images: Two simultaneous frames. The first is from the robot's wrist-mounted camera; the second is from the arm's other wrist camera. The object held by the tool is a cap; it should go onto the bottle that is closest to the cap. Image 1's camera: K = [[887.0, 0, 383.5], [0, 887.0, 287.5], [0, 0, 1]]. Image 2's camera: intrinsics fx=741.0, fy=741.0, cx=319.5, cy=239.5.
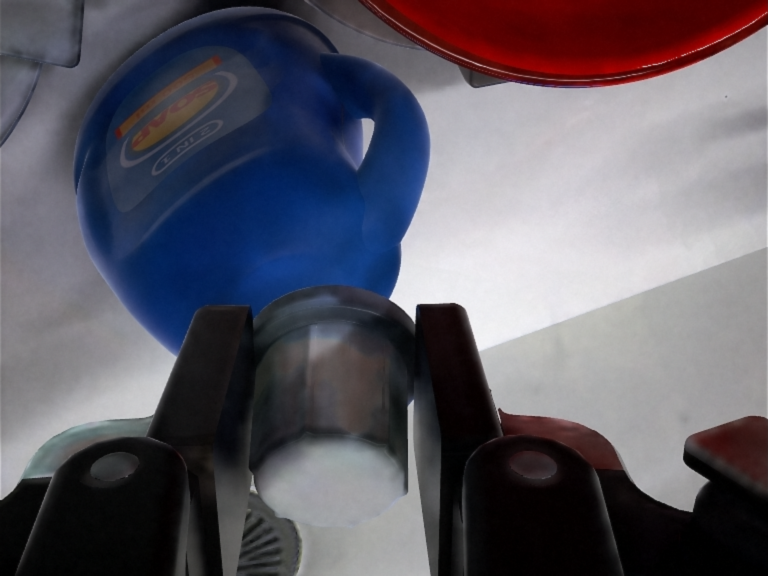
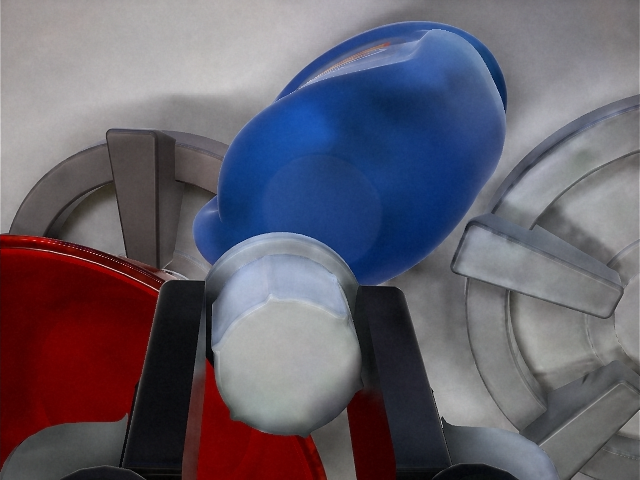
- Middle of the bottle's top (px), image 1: (294, 312)
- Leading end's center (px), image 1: (334, 351)
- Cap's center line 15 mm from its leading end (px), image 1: (331, 430)
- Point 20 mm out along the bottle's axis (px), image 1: (326, 378)
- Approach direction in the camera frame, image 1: [-0.33, -0.49, 0.81]
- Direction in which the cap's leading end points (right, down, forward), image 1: [-0.02, -0.64, 0.77]
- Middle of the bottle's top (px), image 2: (318, 214)
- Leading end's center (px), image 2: (280, 311)
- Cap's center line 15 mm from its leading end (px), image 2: (285, 344)
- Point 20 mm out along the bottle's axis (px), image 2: (290, 252)
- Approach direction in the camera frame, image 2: [0.22, -0.34, 0.91]
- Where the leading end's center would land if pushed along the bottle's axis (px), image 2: (316, 255)
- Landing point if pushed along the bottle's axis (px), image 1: (291, 271)

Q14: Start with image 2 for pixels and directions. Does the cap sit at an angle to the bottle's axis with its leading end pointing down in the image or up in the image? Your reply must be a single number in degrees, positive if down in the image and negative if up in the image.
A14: 8

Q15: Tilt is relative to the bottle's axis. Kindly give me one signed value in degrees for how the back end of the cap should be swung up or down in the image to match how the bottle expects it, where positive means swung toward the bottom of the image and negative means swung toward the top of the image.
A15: +8°

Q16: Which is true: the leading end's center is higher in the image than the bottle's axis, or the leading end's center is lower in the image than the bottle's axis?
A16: Lower

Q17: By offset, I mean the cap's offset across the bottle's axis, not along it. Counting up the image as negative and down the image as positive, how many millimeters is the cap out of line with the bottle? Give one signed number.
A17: +8 mm

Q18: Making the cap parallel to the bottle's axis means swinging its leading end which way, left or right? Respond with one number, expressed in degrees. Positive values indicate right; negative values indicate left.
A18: 19

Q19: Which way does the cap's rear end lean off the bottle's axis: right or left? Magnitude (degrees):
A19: Right, 19 deg
